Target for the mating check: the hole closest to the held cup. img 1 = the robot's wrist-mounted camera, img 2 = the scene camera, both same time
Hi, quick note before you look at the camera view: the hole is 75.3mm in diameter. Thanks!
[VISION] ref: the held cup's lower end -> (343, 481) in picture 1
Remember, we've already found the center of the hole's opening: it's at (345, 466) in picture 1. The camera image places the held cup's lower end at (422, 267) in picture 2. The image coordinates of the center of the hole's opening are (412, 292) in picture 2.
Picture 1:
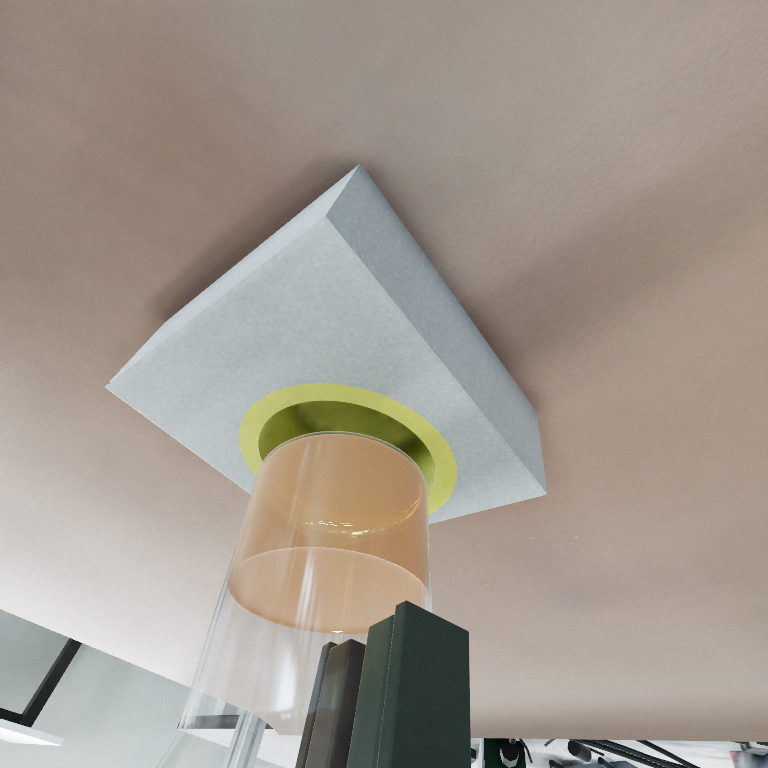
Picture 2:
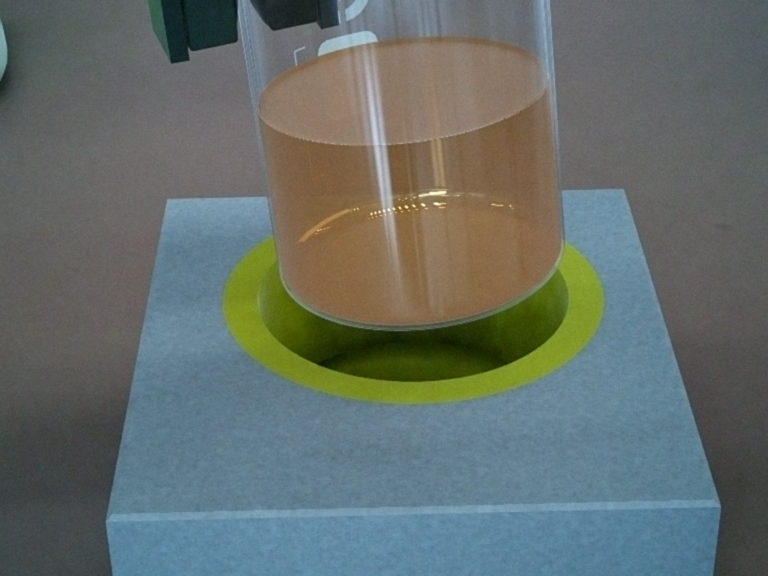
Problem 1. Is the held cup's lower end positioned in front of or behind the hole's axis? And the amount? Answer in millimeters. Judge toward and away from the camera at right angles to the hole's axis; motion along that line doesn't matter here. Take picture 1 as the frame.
behind, 4.1 mm
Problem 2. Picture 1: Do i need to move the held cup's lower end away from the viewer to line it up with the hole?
no
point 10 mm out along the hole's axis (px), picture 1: (340, 485)
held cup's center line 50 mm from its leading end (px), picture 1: (327, 606)
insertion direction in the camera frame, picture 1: [0.16, -0.66, 0.73]
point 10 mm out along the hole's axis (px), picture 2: (412, 257)
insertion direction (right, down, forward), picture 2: [0.01, 0.85, 0.52]
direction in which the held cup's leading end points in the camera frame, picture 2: [0.11, 0.88, 0.46]
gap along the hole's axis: 5.0 mm
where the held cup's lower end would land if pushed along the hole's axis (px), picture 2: (422, 285)
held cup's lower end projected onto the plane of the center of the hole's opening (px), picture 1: (346, 472)
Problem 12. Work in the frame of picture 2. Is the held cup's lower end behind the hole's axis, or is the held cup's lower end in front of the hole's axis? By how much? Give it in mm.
behind, 3.4 mm
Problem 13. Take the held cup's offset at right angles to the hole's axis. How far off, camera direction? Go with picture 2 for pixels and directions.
3.4 mm too far from the camera.
